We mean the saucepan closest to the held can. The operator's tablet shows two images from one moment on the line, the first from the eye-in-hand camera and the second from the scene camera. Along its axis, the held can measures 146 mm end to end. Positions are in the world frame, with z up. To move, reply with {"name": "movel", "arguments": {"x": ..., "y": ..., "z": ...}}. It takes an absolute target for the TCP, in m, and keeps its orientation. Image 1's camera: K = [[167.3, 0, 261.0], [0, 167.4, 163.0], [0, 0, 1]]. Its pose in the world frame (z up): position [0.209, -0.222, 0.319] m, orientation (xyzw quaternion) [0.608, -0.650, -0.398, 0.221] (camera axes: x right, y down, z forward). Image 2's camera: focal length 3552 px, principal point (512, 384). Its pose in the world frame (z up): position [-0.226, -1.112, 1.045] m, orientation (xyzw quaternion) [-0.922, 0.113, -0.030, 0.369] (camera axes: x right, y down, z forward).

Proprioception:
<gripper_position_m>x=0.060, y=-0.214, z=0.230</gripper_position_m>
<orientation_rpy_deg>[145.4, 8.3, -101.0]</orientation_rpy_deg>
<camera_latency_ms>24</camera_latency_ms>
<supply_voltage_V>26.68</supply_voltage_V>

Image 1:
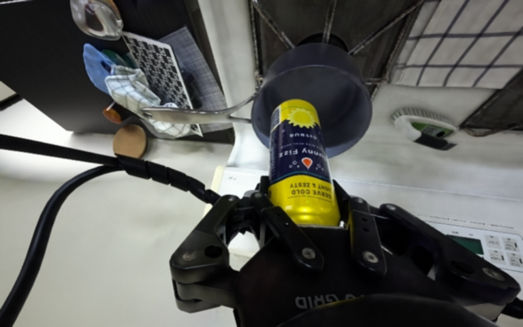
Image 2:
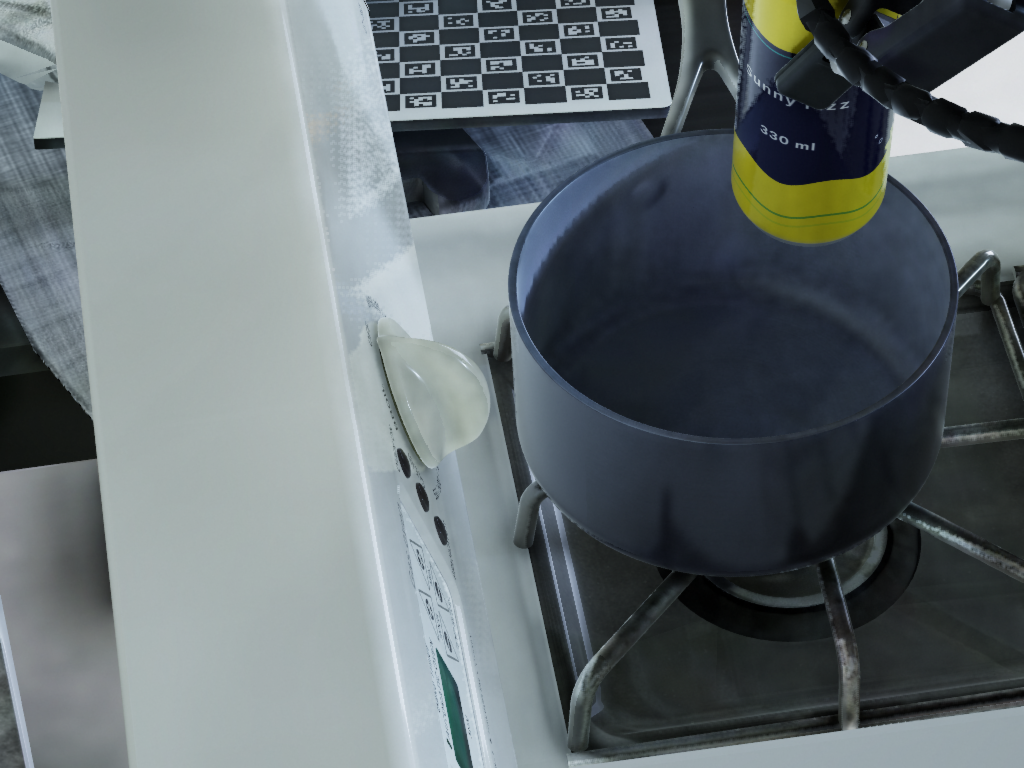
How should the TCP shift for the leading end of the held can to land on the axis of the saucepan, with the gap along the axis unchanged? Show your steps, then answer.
Now at x=0.060, y=-0.214, z=0.230
Move by x=-0.032, y=-0.015, z=0.000
x: 0.060 - 0.032 = 0.028
y: -0.214 - 0.015 = -0.229
z: 0.230 + 0.000 = 0.230
Final answer: {"name": "movel", "arguments": {"x": 0.028, "y": -0.229, "z": 0.230}}

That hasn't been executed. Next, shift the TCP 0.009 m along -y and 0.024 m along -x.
{"name": "movel", "arguments": {"x": 0.036, "y": -0.223, "z": 0.230}}

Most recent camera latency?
24 ms
